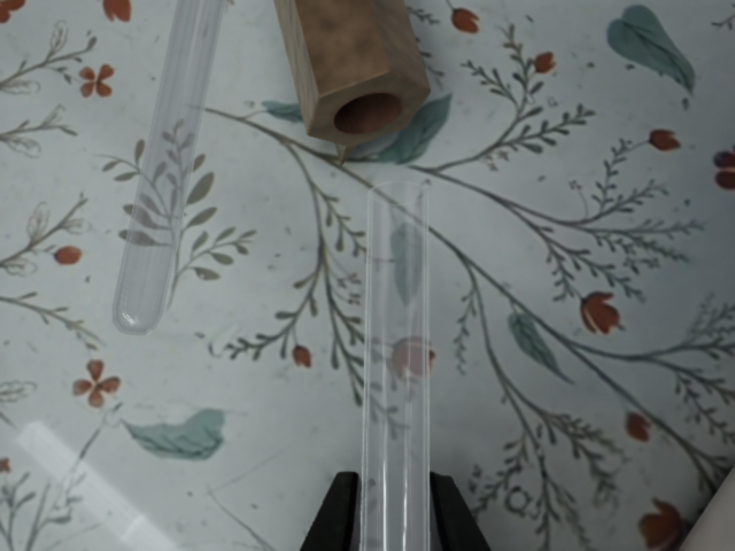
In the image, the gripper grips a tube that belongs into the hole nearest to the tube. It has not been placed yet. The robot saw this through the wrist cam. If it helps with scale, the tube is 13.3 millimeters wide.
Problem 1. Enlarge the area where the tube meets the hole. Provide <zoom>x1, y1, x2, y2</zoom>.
<zoom>210, 70, 620, 480</zoom>
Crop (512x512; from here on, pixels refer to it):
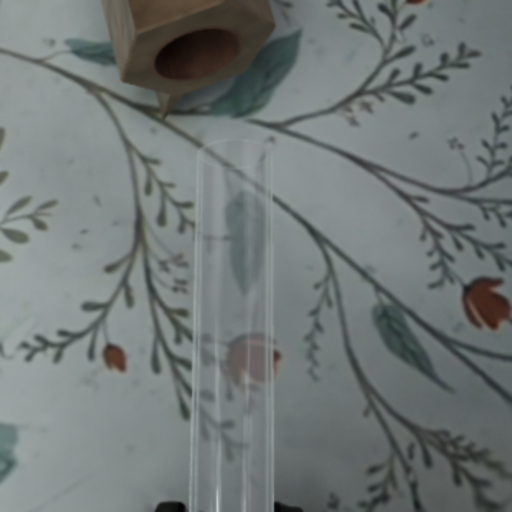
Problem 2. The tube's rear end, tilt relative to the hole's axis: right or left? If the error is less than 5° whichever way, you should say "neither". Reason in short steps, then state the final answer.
Leading end at (234, 154)
50 mm back along its center line: (232, 448)
If it were straight, that would be at (312, 436)
The difference has a component of 79.4 px left
At about 6.18 px/mm, that's 79.4 / 6.18 = 12.8 mm
Its rear end leans asin(12.8 / 50) = 15° that way, so its leading end points right
Answer: Left
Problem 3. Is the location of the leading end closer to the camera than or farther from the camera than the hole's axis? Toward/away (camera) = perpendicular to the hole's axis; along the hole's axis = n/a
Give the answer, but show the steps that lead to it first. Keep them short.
Leading end at (234, 154), hole at (196, 55)
Gap along the axis ≈ 22.0 mm
Pushed straight in, it lands at (204, 45)
Its miss has a component of 8.0 px closer to the camera
Scale that way ≈ 2.74 px/mm
Offset = 8.0 / 2.74 = 2.9 mm
Answer: Closer
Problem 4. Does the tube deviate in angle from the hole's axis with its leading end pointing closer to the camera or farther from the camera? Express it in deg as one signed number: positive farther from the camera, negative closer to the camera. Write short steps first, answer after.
If it were straight, the tube would be seen about 72° from end-on
It's seen about 67° from end-on
Its rear end leans 72 - 67 = 5° closer to the camera, so its leading end points farther from the camera
Answer: 5
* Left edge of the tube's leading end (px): (197, 156)
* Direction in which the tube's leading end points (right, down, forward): [0.02, -0.97, 0.22]
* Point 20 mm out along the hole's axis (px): (223, 152)
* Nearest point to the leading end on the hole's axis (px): (226, 162)
